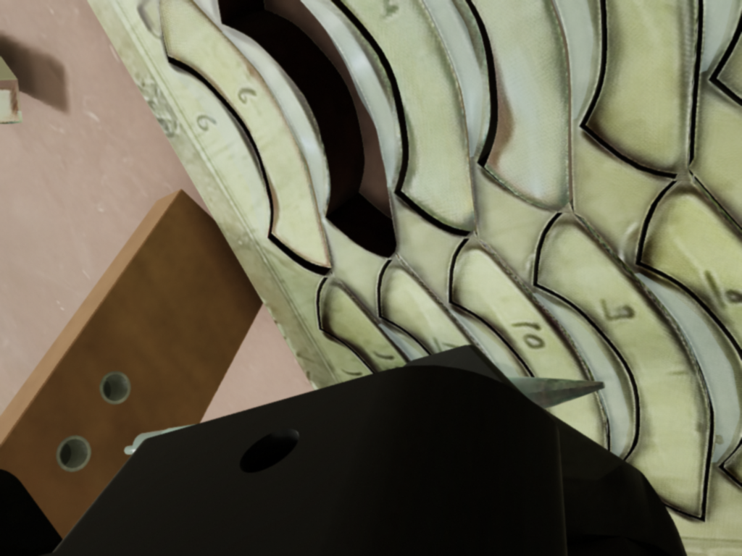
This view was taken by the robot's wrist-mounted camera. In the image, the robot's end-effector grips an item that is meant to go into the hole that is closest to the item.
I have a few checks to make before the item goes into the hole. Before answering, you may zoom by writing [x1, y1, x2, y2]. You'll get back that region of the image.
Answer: [0, 380, 150, 530]
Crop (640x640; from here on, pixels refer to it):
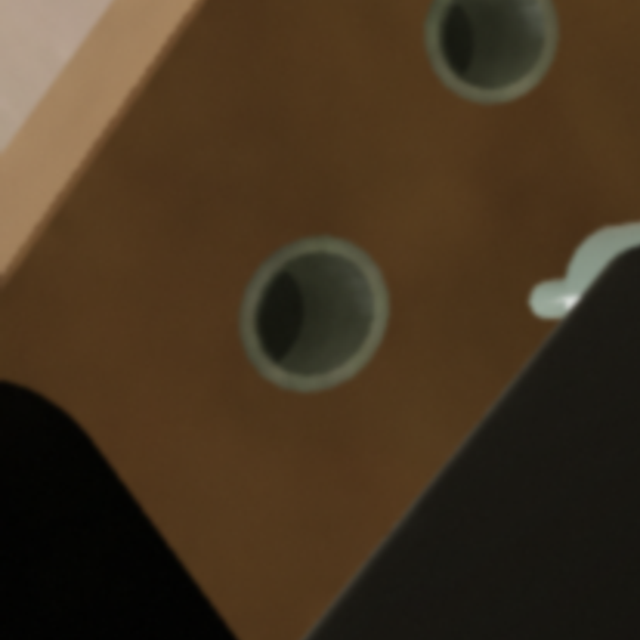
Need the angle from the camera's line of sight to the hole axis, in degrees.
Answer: 25°
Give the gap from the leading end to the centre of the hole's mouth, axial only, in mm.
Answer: 34.6 mm
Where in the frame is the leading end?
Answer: (537, 301)
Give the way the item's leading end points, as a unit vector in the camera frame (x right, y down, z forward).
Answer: [-0.83, 0.22, 0.51]
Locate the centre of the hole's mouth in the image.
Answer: (315, 313)
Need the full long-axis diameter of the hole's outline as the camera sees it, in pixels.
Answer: 129 px
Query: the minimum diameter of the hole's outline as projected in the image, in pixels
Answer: 115 px
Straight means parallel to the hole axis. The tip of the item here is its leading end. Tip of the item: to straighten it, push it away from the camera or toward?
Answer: Away
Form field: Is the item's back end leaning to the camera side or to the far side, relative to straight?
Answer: The back end leans 9° to the far side.
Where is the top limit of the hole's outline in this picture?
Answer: (318, 250)
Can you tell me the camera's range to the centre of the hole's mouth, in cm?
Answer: 21.8 cm
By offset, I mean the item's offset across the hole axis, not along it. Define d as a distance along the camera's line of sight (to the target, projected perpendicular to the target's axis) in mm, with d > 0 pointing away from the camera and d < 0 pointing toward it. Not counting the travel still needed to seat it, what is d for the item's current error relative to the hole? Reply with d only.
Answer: -2.7
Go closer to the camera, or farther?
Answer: Farther.
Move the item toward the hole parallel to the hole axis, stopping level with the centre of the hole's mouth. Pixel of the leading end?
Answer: (274, 313)
